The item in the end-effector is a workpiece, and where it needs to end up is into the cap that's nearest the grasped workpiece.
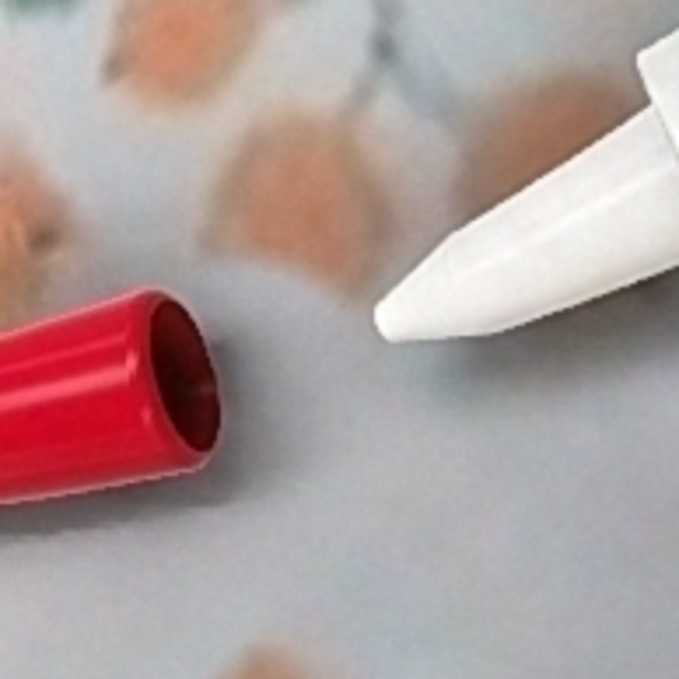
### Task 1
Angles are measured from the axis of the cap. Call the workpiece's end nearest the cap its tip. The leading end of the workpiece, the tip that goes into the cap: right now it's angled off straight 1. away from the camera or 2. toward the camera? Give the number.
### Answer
1
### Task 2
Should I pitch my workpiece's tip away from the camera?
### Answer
No.
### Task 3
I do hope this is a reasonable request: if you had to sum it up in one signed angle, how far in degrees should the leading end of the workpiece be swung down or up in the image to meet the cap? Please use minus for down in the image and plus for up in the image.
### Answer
+5°
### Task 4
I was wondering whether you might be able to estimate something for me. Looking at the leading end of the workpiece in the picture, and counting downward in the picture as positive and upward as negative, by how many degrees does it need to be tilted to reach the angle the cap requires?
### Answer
-5°
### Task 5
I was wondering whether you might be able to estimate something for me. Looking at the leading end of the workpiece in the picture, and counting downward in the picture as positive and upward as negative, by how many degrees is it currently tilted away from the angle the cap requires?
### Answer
+5°
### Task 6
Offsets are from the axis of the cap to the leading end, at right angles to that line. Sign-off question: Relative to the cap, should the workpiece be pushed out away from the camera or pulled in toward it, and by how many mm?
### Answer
Out away from the camera, 3.0 mm
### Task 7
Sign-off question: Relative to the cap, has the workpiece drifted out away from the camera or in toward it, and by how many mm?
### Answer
In toward the camera, 3.0 mm
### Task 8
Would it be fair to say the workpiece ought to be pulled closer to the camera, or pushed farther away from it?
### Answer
pushed
